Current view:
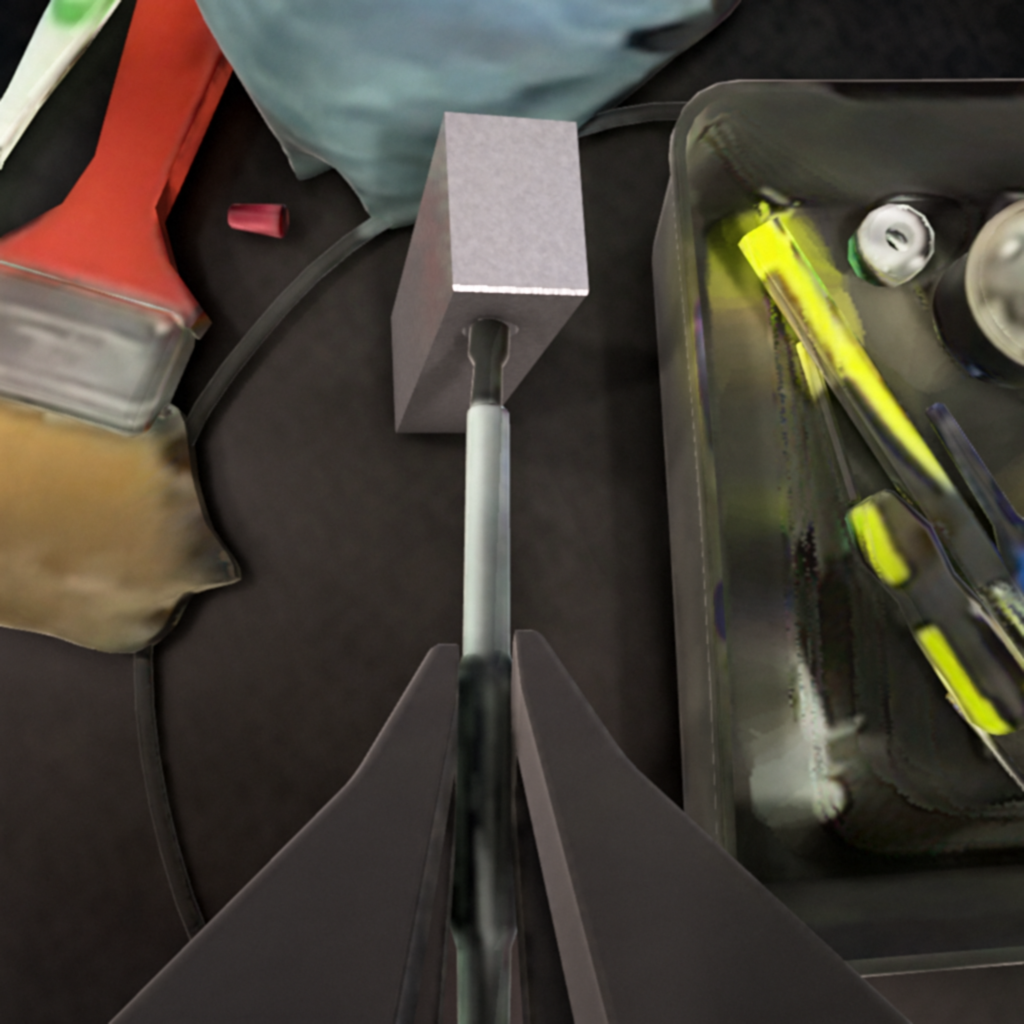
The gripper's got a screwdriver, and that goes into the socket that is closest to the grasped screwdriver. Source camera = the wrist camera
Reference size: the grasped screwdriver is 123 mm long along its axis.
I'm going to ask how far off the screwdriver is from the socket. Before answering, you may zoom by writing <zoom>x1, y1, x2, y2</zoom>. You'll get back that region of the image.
<zoom>360, 200, 630, 470</zoom>
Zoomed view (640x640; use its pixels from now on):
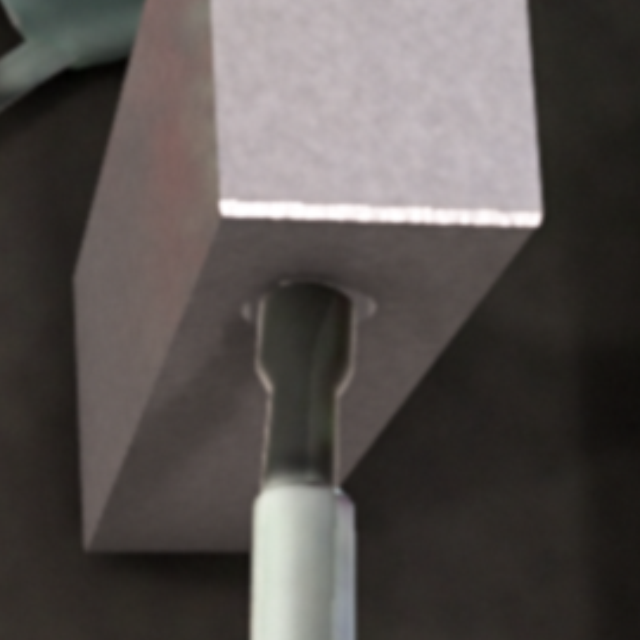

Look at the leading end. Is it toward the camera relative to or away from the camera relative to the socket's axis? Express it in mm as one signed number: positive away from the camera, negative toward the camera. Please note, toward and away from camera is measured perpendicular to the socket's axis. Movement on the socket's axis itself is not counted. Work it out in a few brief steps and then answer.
Leading end at (307, 300), socket at (309, 310)
Gap along the axis ≈ 1.0 mm
Pushed straight in, it lands at (306, 285)
Its miss has a component of 24.7 px toward the camera
Scale that way ≈ 5.62 px/mm
Offset = 24.7 / 5.62 = 4.4 mm
So: -4.4

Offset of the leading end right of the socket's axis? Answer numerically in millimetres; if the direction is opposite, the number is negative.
0.0

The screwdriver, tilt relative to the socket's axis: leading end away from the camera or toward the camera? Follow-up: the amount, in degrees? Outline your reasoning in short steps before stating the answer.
If it were straight, the screwdriver would be seen about 70° from end-on
It's seen about 58° from end-on
Its tail end leans 70 - 58 = 12° toward the camera, so its leading end points away from the camera
So: away, 12°
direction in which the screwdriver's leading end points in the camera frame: [0.00, -0.93, 0.36]
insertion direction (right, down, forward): [-0.06, -0.99, 0.16]
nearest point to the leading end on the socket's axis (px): (309, 324)
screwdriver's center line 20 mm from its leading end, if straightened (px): (325, 612)
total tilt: 12°
